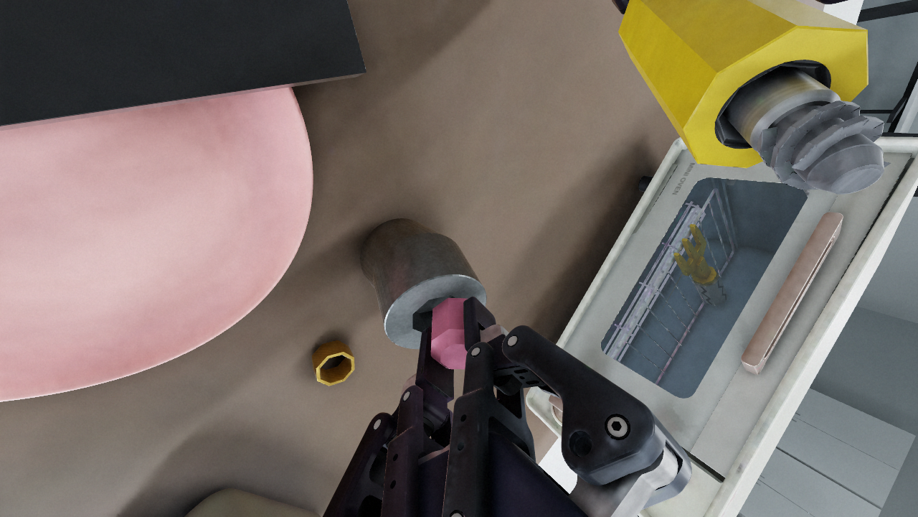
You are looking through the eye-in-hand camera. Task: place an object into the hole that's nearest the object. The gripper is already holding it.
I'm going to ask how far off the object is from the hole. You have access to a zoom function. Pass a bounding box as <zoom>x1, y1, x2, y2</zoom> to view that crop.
<zoom>370, 250, 510, 390</zoom>
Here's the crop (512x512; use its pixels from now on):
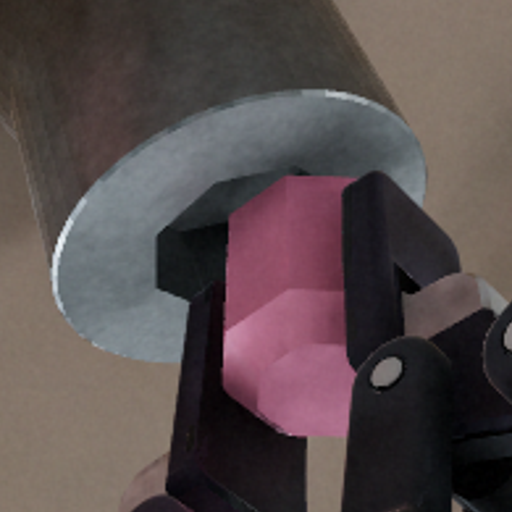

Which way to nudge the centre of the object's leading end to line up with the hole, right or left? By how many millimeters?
Left, 9 mm

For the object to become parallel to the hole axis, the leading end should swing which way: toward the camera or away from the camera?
Toward

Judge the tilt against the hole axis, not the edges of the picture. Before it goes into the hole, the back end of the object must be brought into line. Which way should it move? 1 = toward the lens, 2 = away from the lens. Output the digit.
2

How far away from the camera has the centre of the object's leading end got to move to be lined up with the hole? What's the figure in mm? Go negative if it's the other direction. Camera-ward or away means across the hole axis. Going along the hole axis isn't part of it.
2

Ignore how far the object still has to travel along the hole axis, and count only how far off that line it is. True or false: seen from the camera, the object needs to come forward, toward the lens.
False

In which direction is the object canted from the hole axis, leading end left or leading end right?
Right
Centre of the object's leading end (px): [315, 244]
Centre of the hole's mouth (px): [250, 240]
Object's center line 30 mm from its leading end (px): [324, 392]
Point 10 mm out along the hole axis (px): [270, 287]
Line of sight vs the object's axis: 42°
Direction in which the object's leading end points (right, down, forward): [-0.05, -0.51, 0.86]
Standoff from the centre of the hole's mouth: 7 mm
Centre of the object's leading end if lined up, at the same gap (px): [264, 274]
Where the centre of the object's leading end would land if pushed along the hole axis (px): [300, 211]
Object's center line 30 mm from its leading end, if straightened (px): [390, 403]
